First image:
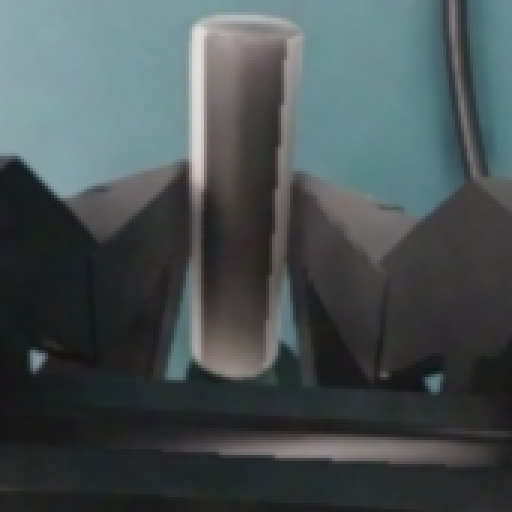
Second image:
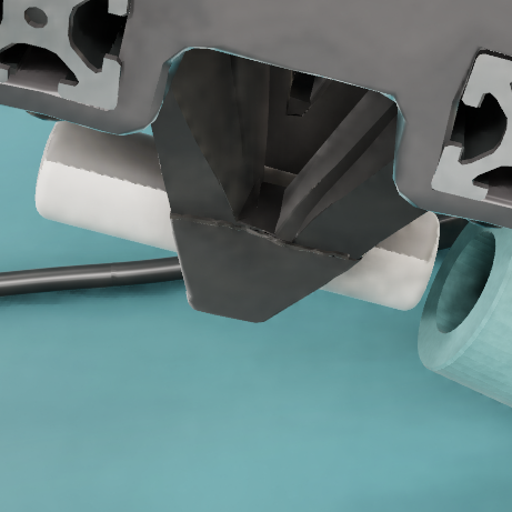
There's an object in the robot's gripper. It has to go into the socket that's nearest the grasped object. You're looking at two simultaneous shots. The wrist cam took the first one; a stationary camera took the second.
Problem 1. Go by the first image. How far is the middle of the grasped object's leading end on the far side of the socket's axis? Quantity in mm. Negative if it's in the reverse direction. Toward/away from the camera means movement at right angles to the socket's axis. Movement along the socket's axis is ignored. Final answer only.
0.3
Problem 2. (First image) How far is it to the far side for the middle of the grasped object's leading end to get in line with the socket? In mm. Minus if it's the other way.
-0.3
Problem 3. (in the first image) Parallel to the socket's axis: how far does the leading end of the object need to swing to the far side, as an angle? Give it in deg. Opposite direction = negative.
13
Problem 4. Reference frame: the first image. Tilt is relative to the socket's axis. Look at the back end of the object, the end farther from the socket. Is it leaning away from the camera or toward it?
Away
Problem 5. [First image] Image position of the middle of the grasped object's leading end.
(234, 354)
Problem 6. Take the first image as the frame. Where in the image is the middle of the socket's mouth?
(230, 379)
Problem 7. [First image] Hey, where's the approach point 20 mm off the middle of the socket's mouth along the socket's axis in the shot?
(235, 306)
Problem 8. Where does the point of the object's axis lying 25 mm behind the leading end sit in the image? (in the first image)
(240, 234)
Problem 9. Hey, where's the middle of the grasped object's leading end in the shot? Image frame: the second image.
(426, 263)
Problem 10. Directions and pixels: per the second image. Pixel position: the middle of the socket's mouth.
(465, 281)
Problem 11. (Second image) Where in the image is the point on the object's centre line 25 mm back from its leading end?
(270, 221)
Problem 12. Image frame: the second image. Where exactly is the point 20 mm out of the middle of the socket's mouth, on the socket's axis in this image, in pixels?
(353, 227)
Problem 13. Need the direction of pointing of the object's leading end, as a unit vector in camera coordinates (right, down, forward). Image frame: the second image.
[0.96, 0.25, 0.14]
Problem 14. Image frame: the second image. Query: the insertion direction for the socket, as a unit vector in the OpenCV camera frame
[0.87, 0.41, 0.27]
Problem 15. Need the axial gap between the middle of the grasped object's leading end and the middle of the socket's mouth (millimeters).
6.9
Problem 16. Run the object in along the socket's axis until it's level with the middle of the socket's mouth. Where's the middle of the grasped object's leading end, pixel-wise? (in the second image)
(464, 281)
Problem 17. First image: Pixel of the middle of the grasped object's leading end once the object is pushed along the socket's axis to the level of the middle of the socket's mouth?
(232, 377)
